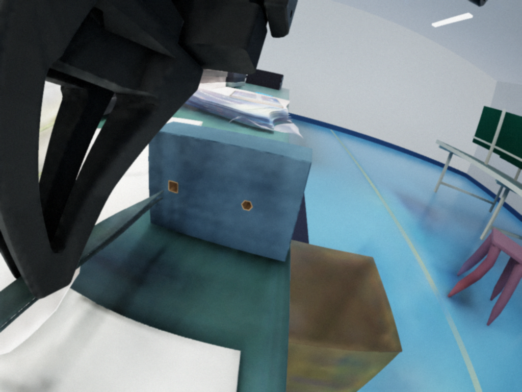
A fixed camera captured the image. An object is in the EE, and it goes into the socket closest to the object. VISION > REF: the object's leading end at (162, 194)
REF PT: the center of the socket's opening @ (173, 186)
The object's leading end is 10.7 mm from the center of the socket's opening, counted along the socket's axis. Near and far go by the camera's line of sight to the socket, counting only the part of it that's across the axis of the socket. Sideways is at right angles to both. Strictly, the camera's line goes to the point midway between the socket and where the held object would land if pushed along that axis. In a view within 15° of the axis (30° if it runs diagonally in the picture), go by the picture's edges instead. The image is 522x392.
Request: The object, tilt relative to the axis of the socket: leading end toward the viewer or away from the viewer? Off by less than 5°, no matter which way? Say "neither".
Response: neither
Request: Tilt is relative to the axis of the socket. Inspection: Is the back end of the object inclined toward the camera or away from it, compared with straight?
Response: The back end is inclined 4° toward the camera.
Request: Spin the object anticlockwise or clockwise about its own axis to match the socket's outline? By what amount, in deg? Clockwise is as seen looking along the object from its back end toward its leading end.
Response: Hard to tell from this view: probably between 14° clockwise and 21° anticlockwise. I'd look again from closer, or from another side.
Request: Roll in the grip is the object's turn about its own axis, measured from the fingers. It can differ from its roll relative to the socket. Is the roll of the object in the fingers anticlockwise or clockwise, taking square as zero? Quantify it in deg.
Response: Can't tell exactly from this view: probably between 30° clockwise and 5° anticlockwise. A closer look or another angle would help.
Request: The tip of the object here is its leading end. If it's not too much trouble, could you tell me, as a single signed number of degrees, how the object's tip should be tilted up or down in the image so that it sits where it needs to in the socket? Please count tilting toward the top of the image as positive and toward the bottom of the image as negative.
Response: +4°
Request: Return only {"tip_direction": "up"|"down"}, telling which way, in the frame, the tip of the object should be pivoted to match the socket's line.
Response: {"tip_direction": "up"}
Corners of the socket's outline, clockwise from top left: (169, 181), (177, 183), (177, 192), (169, 190)
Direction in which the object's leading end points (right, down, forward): [0.19, -0.32, 0.93]
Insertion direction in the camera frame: [0.20, -0.41, 0.89]
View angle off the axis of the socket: 38°
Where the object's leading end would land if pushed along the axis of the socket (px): (172, 186)
